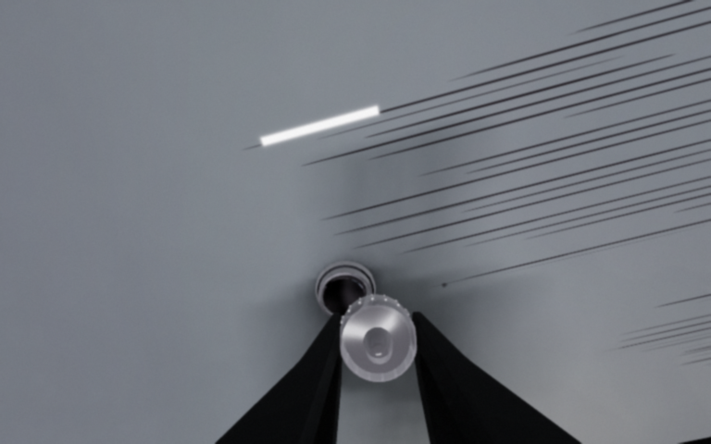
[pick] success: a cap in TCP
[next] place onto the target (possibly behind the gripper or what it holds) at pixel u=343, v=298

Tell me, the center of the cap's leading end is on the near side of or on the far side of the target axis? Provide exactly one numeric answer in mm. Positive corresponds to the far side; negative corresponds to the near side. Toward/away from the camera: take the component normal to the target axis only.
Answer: 7.8
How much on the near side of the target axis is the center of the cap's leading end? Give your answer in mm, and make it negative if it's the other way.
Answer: -7.8
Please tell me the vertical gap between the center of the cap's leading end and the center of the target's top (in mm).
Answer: 14.0 mm
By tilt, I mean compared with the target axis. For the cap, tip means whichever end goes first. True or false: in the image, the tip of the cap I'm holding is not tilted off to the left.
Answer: True
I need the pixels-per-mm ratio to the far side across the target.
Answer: 1.9
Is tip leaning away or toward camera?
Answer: away
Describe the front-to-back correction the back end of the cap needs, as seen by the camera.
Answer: Leaning away from the camera
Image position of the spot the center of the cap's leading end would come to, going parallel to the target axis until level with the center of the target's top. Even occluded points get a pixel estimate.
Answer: [373, 311]
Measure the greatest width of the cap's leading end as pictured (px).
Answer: 77 px
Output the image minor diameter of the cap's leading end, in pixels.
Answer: 73 px
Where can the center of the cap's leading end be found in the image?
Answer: [376, 331]
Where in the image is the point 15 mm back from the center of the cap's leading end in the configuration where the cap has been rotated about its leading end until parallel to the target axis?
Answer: [380, 359]
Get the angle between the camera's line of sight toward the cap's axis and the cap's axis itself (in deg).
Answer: 18°
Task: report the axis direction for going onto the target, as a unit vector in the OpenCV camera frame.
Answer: [-0.02, -0.26, 0.97]
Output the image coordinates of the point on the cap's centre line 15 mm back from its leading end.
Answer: [378, 344]
